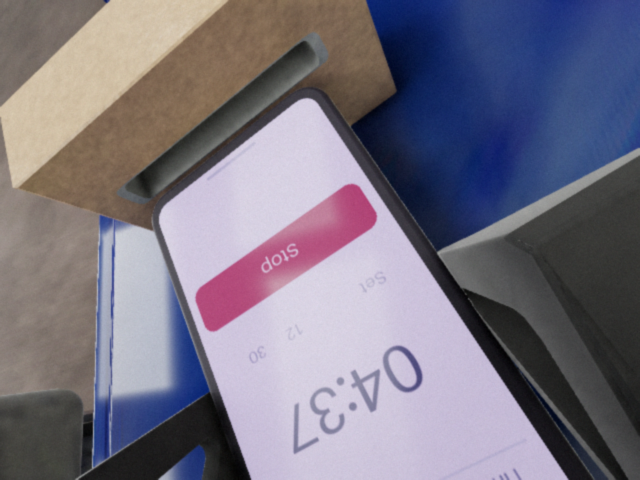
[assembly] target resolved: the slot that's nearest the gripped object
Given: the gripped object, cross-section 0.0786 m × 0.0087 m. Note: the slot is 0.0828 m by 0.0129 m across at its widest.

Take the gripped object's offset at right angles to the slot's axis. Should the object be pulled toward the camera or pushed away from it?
pulled
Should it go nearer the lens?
Yes
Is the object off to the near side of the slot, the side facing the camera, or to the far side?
far
